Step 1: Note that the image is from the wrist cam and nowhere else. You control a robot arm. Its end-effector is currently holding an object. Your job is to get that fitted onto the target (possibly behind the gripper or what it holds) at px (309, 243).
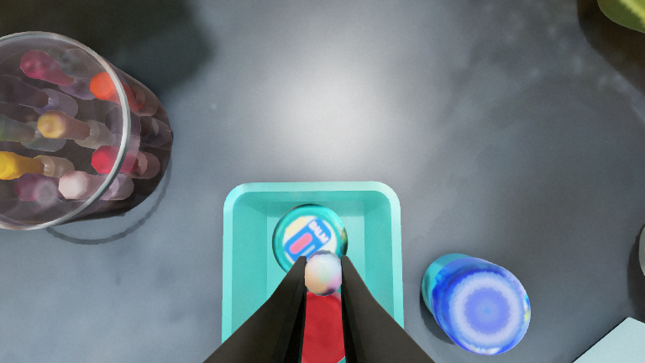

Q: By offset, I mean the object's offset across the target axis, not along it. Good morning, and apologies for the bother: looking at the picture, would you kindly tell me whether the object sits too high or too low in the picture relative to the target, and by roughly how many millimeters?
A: Too low, by 11.1 mm

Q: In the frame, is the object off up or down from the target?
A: down
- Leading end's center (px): (323,267)
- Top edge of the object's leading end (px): (323,249)
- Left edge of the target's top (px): (271,243)
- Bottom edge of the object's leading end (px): (323,286)
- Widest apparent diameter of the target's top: 77 px
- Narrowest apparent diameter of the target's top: 75 px
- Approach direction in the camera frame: [0.01, 0.06, 1.00]
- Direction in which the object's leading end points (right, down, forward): [0.03, 0.04, 1.00]

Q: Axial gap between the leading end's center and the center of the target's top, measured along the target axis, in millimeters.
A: Can't tell exactly when looking along the axis: probably 0 to 6 mm. A side view would help.
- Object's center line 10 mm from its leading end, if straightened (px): (323,275)
